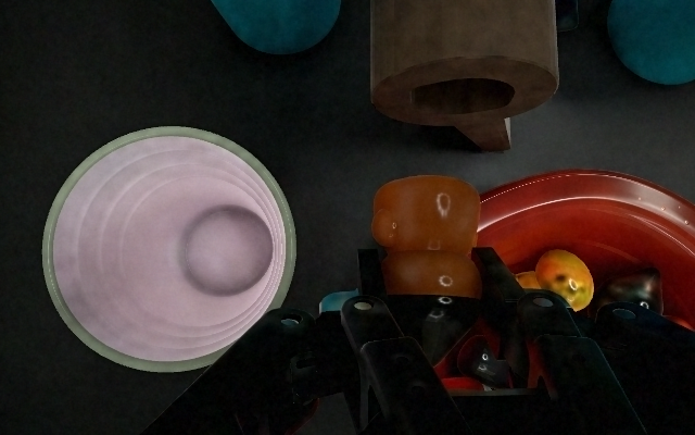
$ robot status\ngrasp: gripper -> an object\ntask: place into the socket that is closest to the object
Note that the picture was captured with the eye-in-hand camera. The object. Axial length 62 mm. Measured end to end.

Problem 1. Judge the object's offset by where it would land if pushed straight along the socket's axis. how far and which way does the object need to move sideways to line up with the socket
13.8 mm right
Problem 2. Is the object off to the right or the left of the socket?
It's off to the left.
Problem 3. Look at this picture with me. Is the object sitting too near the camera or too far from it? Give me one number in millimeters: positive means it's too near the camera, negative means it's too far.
+9.4 mm
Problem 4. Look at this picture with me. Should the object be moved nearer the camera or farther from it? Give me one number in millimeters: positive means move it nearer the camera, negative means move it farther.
-9.4 mm
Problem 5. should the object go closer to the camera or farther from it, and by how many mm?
farther from the camera, 9.4 mm
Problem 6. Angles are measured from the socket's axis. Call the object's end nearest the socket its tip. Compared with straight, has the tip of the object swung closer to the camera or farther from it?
farther
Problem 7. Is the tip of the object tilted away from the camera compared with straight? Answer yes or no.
yes
